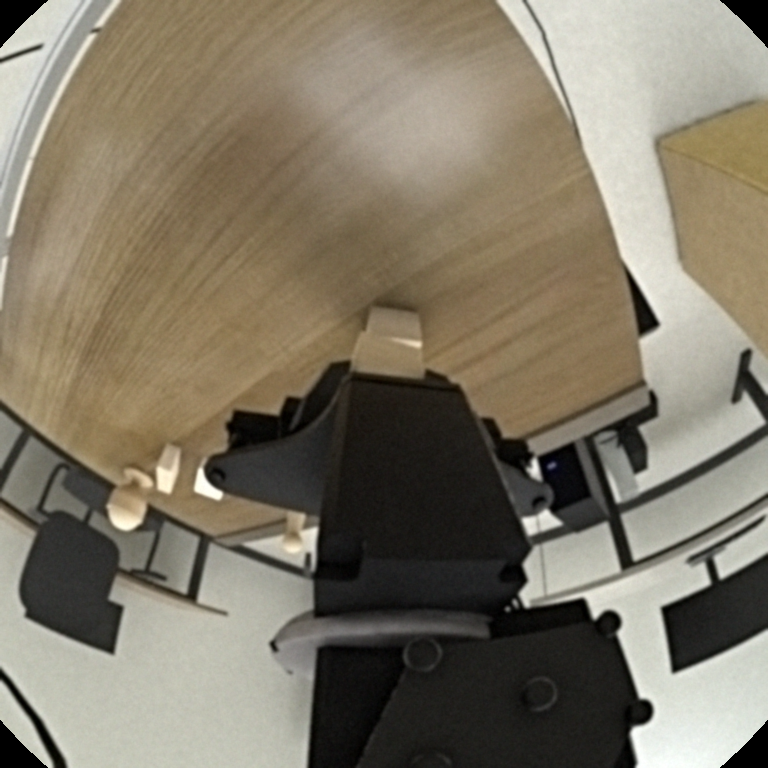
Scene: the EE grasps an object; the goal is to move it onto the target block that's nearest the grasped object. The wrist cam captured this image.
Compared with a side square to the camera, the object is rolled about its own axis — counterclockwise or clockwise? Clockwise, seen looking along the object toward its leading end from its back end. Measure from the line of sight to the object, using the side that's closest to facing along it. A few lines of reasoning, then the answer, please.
Across its leading end, its midline runs from (352, 354) to (410, 369)
Square to the camera, that would run from (351, 360) to (412, 363)
So it's rolled about 17° clockwise
So: clockwise
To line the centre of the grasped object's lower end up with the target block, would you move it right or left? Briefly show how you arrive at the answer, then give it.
Leading end at (381, 361), target block at (390, 358)
Gap along the axis ≈ 21.9 mm
Pushed straight on, it lands at (382, 333)
Its miss has a component of 8.4 px left
Scale that way ≈ 1.91 px/mm
Offset = 8.4 / 1.91 = 4.4 mm
So: right
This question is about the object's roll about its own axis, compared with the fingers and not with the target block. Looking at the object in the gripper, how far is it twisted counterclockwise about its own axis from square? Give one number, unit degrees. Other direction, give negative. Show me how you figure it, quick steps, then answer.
Across its leading end, its midline runs from (352, 354) to (410, 369)
Square in the fingers, that would run from (351, 358) to (411, 365)
So it's rolled about 11° clockwise
So: -11
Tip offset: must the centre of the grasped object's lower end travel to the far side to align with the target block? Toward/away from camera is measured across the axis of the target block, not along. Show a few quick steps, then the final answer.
Leading end at (381, 361), target block at (390, 358)
Gap along the axis ≈ 21.9 mm
Pushed straight on, it lands at (382, 333)
Its miss has a component of 25.1 px to the near side
Scale that way ≈ 1.49 px/mm
Offset = 25.1 / 1.49 = 16.8 mm
So: yes
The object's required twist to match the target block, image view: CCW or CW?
CCW
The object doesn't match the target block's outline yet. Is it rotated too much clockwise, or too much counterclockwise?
It's rotated too much clockwise.
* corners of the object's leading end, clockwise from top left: (361, 330), (421, 347), (399, 389), (345, 375)
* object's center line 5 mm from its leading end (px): (381, 369)
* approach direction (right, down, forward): [0.01, -0.71, 0.71]
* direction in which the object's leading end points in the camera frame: [0.02, -0.69, 0.72]
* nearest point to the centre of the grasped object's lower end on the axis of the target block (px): (390, 387)
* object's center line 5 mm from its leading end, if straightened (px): (381, 369)
